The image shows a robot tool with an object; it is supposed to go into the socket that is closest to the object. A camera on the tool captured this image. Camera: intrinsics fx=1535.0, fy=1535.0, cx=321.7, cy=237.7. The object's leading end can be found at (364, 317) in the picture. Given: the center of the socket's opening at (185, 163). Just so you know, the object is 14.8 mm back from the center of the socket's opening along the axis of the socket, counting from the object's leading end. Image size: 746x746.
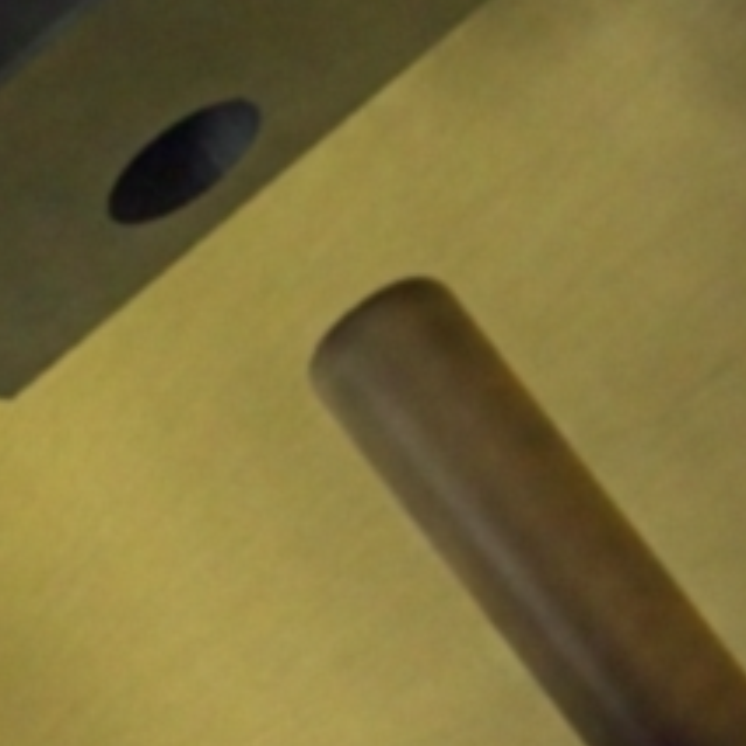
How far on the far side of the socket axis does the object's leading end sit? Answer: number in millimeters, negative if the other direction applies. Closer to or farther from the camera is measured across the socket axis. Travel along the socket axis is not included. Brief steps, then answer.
Leading end at (364, 317), socket at (185, 163)
Gap along the axis ≈ 14.8 mm
Pushed straight in, it lands at (243, 162)
Its miss has a component of 34.6 px to the far side
Scale that way ≈ 5.43 px/mm
Offset = 34.6 / 5.43 = 6.4 mm
So: 6.4

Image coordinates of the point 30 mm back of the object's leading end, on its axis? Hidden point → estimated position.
(641, 674)

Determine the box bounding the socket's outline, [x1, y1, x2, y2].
[107, 98, 261, 224]

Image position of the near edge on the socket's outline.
(160, 133)

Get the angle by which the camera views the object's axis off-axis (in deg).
75°

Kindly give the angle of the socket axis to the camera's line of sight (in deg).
67°

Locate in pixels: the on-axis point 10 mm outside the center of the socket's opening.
(268, 272)
